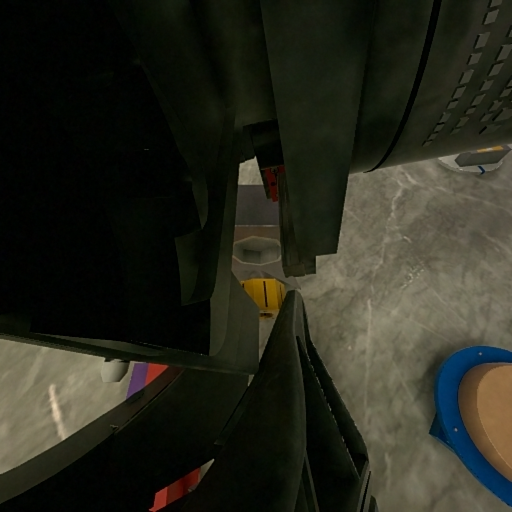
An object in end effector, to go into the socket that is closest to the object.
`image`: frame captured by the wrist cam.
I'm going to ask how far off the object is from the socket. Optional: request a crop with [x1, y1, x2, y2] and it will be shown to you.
[180, 200, 310, 330]
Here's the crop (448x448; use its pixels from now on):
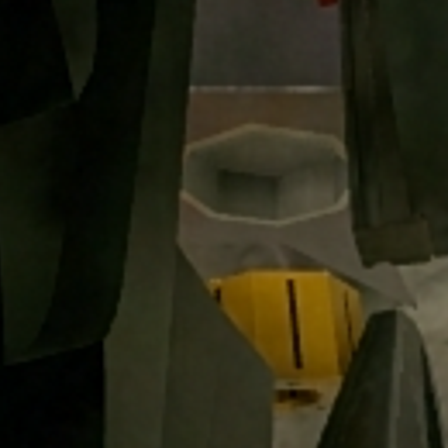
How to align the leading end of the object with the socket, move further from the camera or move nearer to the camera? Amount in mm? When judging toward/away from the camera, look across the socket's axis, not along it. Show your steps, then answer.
Leading end at (265, 298), socket at (266, 180)
Gap along the axis ≈ 23.8 mm
Pushed straight in, it lands at (265, 180)
Its miss has a component of 0.3 px nearer to the camera
Scale that way ≈ 2.62 px/mm
Offset = 0.3 / 2.62 = 0.1 mm
Final answer: further, 0.1 mm
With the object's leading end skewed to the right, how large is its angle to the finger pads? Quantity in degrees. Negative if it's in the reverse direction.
-2
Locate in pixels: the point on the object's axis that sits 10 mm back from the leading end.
(269, 355)
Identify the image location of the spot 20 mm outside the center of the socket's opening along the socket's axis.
(266, 278)
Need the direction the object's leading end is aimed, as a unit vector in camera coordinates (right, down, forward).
[-0.07, -0.89, 0.45]
